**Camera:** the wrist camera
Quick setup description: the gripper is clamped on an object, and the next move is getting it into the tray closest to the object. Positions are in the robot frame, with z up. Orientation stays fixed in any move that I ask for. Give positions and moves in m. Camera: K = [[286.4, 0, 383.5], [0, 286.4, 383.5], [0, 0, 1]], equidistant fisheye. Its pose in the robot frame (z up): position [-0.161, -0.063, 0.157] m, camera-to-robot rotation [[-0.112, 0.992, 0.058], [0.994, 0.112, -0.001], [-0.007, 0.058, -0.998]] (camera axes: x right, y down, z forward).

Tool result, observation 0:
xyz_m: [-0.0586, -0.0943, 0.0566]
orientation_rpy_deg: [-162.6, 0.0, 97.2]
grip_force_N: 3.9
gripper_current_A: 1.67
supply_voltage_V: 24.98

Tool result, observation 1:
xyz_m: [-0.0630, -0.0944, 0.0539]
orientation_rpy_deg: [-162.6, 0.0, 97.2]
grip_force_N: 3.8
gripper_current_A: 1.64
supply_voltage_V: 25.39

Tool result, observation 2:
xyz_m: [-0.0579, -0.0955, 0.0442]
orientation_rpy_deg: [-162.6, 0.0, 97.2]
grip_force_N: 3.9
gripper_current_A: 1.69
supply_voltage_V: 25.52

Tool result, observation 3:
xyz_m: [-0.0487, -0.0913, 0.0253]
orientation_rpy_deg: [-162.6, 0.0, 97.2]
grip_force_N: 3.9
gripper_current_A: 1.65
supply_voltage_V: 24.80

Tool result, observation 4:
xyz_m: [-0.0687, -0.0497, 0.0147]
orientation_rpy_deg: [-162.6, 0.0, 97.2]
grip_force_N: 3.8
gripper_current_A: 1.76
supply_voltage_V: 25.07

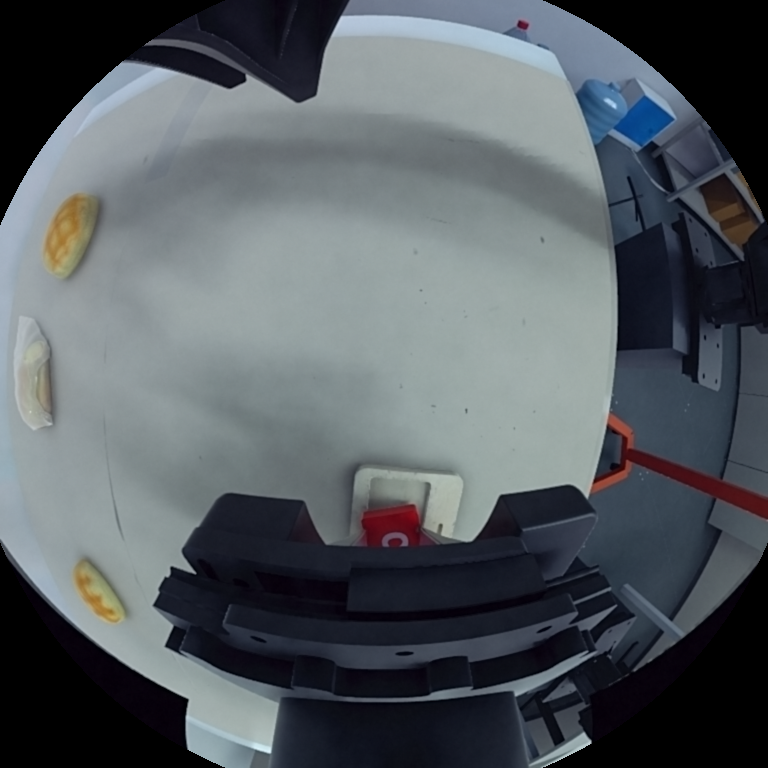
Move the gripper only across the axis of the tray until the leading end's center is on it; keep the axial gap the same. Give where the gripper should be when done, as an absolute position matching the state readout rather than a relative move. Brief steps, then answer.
Now at [-0.0687, -0.0497, 0.0147]
Move by [0.0015, 0.0004, 0.0000]
x: -0.0687 + 0.0015 = -0.0672
y: -0.0497 + 0.0004 = -0.0493
z: 0.0147 + 0.0000 = 0.0147
Final answer: [-0.0672, -0.0493, 0.0147]
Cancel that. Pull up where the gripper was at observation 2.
[-0.0579, -0.0955, 0.0442]
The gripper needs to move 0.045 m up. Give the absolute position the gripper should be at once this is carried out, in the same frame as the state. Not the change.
[-0.0687, -0.0497, 0.0597]
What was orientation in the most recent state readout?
[-162.6, 0.0, 97.2]
